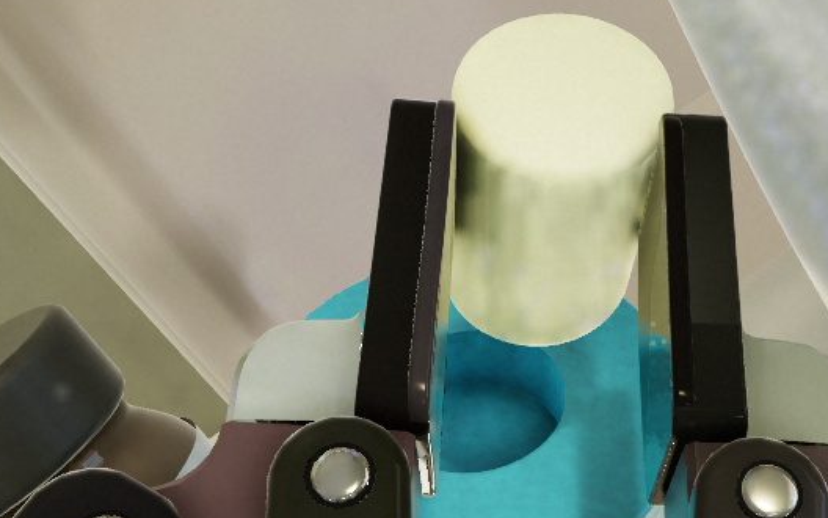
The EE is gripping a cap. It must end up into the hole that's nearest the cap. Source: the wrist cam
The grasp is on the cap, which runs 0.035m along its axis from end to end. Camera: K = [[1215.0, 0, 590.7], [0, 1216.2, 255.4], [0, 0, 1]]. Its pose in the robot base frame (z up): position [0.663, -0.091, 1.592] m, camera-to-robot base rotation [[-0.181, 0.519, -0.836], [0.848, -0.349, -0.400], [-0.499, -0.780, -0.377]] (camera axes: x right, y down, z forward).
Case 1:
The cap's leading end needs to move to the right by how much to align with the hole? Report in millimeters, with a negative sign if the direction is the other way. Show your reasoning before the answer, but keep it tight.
Leading end at (535, 270), hole at (472, 397)
Gap along the axis ≈ 26.8 mm
Pushed straight in, it lands at (535, 402)
Its miss has a component of 62.8 px to the right
Scale that way ≈ 6.78 px/mm
Offset = 62.8 / 6.78 = 9.3 mm
Final answer: -9.3
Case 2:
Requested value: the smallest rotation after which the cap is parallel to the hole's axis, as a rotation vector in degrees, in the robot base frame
[6, -9, 5]
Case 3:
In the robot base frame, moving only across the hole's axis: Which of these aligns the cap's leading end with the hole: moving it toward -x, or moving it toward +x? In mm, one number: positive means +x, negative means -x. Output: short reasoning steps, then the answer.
Move to the right ≈ -9.3 mm, along [-0.25, 0.82, -0.51]
Move away from the viewer ≈ 1.3 mm, along [-0.95, -0.12, 0.29]
x: -9.3 × -0.25 + 1.3 × -0.95 = 1.1 mm
Final answer: 1.1
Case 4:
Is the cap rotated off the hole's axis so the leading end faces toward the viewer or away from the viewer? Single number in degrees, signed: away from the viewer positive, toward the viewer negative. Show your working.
If it were straight, the cap would be seen about 47° from end-on
It's seen about 35° from end-on
Its tail end leans 47 - 35 = 12° toward the viewer, so its leading end points away from the viewer
Final answer: 12
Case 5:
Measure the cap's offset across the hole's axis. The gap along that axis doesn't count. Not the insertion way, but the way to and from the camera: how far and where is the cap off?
1.3 mm too close to the camera
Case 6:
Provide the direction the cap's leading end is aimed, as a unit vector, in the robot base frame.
[-0.35, -0.62, -0.70]
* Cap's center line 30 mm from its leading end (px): (554, 118)
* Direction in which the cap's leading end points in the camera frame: [-0.11, 0.58, 0.81]
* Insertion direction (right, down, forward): [-0.03, 0.74, 0.68]
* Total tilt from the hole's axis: 12 deg
